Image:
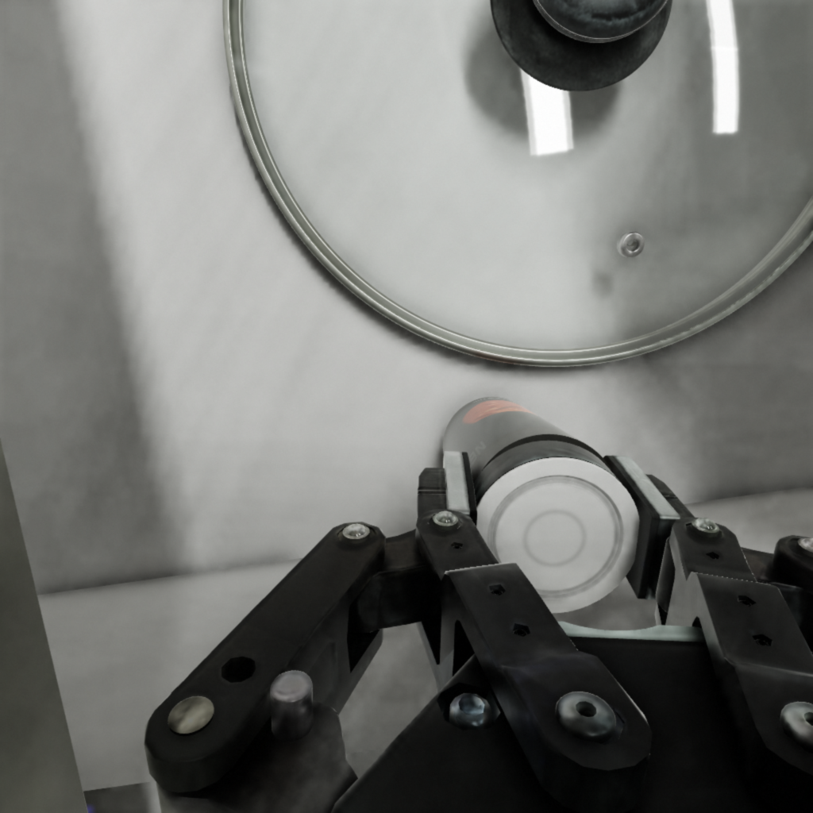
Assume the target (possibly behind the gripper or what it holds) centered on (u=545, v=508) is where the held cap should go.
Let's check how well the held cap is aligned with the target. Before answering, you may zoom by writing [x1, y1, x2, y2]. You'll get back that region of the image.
[370, 380, 670, 680]
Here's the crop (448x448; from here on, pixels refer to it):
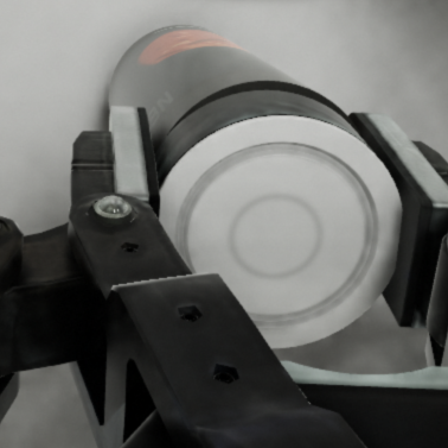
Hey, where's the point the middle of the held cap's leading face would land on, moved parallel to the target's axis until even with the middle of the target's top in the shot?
[252, 194]
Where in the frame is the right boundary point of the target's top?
[375, 191]
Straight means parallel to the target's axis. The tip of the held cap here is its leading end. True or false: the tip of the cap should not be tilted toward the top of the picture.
True
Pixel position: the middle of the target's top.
[262, 192]
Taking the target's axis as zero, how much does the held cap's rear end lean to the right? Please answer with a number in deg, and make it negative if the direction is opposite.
-2
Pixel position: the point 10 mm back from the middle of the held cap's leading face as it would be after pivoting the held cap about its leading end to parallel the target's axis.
[275, 221]
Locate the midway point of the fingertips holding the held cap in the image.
[239, 152]
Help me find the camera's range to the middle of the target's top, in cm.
16.0 cm
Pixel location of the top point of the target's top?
[266, 79]
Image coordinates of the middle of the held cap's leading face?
[259, 201]
